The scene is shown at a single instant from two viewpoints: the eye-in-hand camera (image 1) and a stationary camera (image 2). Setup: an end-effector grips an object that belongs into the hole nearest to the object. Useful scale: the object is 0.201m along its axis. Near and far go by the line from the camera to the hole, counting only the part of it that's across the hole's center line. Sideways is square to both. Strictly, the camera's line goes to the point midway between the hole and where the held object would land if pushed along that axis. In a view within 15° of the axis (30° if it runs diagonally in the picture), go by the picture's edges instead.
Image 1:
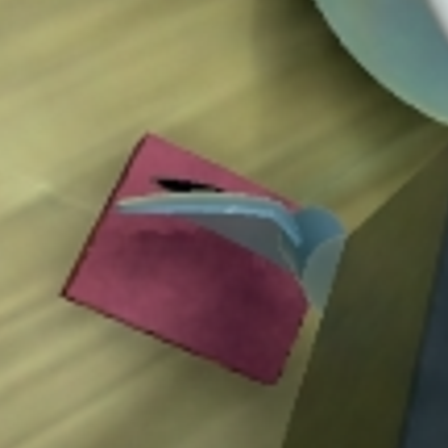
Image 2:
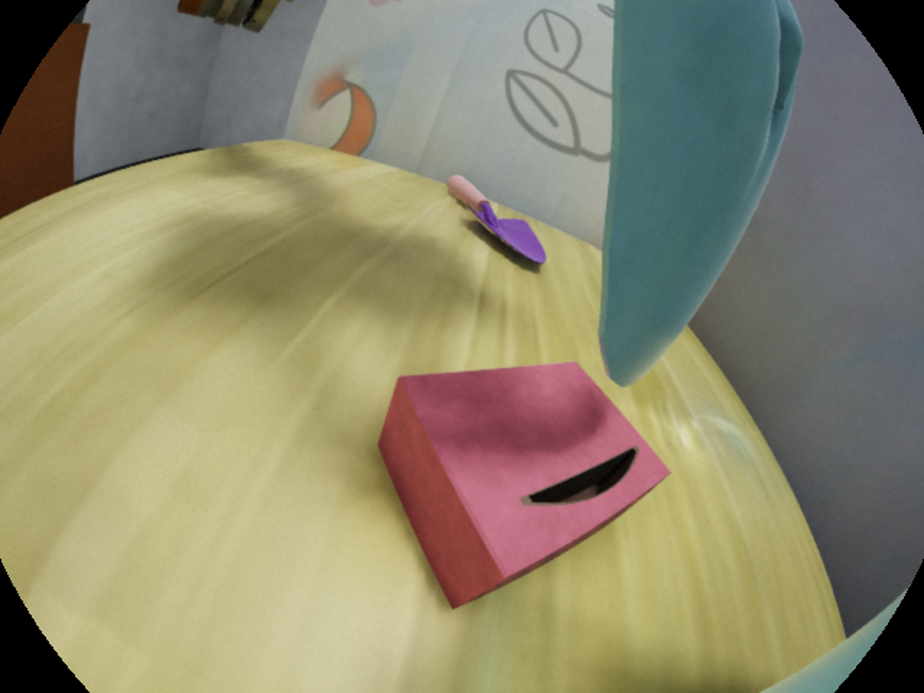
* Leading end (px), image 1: (222, 233)
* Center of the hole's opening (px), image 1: (227, 205)
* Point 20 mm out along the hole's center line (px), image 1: (243, 198)
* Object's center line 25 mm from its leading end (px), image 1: (245, 235)
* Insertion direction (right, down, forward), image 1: [-0.38, 0.21, 0.90]
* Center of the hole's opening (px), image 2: (598, 479)
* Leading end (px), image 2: (625, 384)
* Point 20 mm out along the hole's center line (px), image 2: (654, 421)
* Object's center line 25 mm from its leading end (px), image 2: (685, 278)
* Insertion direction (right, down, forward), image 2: [-0.34, 0.77, 0.54]
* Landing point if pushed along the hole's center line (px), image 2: (576, 444)
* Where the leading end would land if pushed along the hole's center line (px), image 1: (207, 237)
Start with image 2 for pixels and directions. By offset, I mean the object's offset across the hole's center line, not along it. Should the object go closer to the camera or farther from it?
Closer
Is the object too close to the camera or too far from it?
Too far
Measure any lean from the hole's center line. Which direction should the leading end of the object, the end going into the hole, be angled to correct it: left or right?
left
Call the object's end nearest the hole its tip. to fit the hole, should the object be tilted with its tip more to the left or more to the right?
left
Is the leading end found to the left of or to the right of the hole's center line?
Left
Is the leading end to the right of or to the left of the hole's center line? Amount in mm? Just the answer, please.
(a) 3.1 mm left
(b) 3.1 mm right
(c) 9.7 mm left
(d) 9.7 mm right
c
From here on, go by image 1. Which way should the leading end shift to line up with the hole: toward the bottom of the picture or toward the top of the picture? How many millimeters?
9.0 mm up
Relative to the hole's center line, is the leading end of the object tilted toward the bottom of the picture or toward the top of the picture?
Up
